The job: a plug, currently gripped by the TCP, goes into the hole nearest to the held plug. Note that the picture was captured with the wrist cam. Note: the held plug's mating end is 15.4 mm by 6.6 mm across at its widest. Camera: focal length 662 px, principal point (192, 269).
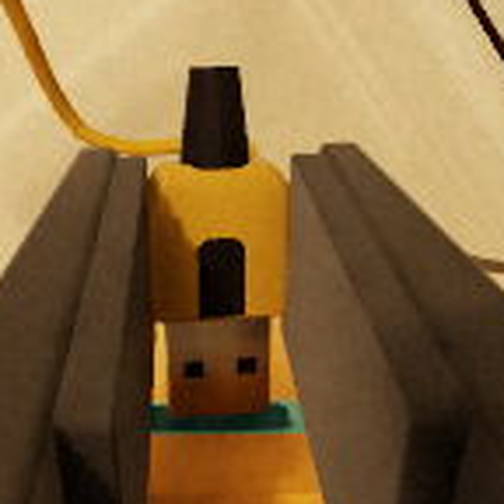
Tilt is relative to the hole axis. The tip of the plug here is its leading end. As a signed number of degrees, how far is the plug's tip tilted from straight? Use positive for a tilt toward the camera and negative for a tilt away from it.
-9.5°
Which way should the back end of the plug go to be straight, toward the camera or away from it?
Away from the camera, by 9.5°.
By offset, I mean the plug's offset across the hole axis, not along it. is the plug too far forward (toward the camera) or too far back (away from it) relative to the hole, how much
too far forward, 3 mm
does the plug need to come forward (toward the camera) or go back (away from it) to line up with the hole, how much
back, 3 mm
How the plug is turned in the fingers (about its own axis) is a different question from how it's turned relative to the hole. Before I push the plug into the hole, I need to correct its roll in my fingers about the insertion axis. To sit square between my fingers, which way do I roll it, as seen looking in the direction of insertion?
Clockwise
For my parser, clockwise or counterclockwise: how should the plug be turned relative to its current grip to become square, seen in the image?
clockwise
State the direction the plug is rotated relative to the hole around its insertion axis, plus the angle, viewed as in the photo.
counterclockwise, 6.9°
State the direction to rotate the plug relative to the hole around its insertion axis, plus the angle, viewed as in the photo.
clockwise, 6.9°
